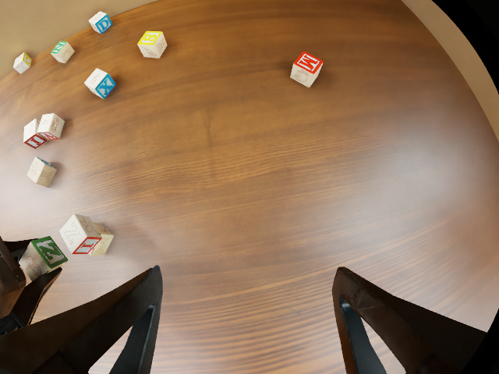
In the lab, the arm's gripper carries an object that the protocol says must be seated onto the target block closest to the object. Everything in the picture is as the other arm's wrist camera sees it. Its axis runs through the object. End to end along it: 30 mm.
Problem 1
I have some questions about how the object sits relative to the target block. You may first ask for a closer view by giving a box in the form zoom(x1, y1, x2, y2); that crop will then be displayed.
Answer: zoom(0, 180, 130, 310)
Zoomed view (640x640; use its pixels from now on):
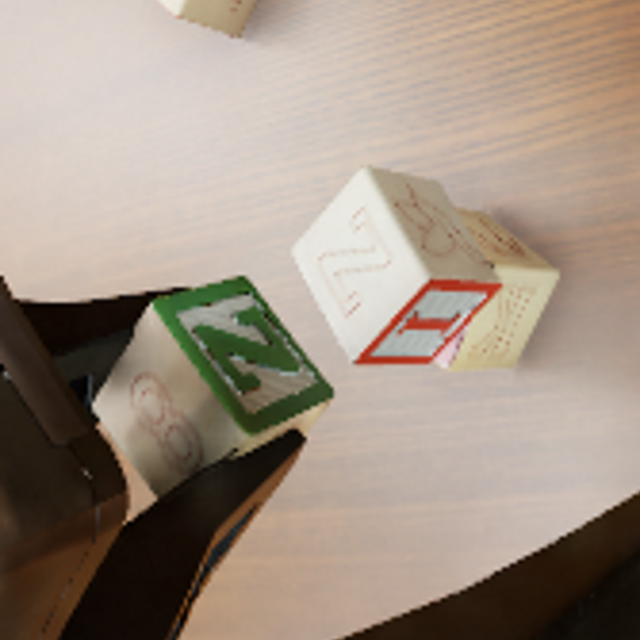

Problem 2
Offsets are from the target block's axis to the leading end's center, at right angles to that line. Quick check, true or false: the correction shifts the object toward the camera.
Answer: True

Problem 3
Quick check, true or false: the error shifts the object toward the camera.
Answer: False

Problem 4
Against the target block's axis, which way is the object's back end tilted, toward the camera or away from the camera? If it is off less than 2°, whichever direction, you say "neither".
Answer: toward

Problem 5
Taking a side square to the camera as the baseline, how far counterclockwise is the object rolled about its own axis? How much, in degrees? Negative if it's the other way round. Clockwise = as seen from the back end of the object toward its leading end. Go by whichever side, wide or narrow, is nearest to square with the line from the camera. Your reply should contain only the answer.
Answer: 22

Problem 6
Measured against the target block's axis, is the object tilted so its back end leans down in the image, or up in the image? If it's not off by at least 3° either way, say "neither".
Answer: down

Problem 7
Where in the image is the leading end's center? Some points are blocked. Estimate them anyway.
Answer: (256, 380)

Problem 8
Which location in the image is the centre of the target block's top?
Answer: (354, 265)

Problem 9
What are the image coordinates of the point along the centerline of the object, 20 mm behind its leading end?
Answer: (197, 405)

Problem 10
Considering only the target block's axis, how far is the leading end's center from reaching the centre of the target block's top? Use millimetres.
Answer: 23 mm

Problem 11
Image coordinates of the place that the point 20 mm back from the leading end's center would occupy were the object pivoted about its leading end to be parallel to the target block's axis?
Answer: (186, 381)

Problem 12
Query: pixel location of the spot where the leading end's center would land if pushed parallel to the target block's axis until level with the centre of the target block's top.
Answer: (330, 379)
